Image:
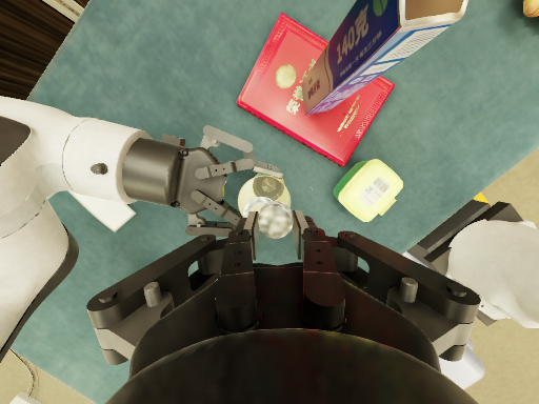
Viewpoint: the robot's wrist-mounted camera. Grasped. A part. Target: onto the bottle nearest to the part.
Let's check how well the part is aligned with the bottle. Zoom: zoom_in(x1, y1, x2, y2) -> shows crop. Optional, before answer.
zoom_in(200, 160, 310, 270)
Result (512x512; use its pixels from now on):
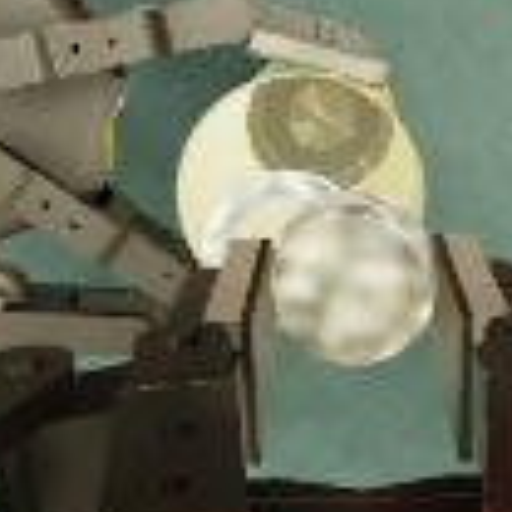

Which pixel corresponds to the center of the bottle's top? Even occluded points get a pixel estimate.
(281, 266)

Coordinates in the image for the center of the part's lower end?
(352, 267)

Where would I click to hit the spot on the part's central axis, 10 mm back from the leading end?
(353, 283)

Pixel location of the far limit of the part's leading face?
(344, 343)

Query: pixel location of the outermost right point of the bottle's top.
(348, 273)

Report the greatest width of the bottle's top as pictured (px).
135 px

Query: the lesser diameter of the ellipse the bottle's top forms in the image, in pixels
127 px

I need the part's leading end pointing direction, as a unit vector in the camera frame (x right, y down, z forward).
[0.02, -0.19, 0.98]

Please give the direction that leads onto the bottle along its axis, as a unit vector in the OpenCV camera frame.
[0.02, -0.22, 0.98]

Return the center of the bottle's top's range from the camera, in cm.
17.4 cm

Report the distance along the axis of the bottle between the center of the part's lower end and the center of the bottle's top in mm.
Unclear from this far: roughly 3 to 21 mm. A closer look would settle it.

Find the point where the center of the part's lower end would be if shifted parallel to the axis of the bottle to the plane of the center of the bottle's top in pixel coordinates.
(352, 254)

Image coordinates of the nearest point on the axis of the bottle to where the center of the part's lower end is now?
(277, 281)

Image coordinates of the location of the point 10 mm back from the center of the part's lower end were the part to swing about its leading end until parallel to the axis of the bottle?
(353, 285)

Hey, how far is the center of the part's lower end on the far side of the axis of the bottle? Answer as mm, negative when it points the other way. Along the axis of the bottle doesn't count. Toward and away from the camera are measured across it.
-3.8

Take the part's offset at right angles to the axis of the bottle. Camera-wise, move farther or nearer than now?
Farther

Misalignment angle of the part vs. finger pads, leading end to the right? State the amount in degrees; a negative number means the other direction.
0
